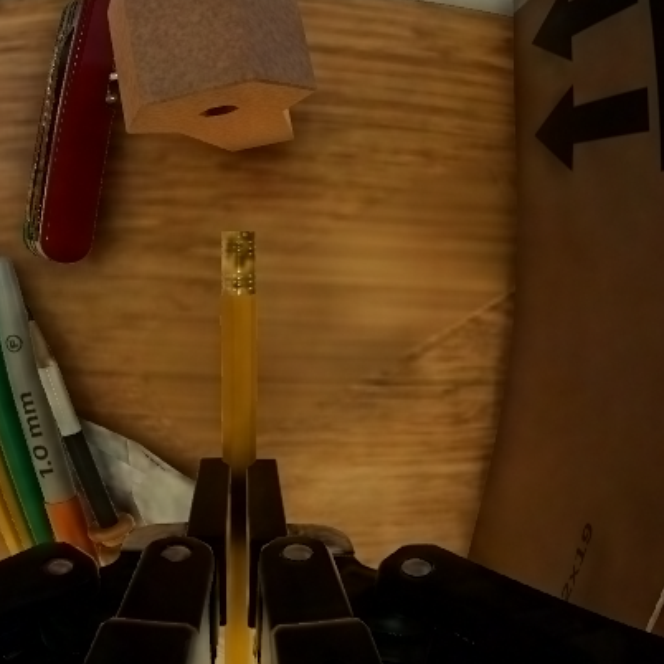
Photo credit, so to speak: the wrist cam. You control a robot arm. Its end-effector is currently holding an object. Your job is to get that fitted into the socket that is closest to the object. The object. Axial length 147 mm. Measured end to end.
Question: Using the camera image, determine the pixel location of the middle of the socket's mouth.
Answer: (218, 111)
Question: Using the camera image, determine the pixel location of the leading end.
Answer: (238, 231)
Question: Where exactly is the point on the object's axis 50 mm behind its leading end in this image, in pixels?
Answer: (239, 453)
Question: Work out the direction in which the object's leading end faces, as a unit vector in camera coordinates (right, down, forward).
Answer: [-0.01, -1.00, -0.09]
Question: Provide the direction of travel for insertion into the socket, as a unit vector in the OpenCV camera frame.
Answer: [-0.18, -0.98, -0.12]
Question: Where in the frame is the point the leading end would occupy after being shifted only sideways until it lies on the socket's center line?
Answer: (241, 231)
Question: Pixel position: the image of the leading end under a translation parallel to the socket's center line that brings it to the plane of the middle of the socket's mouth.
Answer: (217, 115)
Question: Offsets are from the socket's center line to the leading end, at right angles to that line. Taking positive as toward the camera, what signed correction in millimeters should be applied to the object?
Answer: +4.4 mm
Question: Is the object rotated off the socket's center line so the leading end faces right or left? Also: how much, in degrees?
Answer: Right, 10°
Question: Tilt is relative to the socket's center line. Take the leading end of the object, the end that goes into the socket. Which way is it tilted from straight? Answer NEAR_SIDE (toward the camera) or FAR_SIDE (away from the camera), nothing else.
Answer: FAR_SIDE
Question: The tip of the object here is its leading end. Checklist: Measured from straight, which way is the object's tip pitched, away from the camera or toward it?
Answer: The tip is pitched 2° away from the camera.
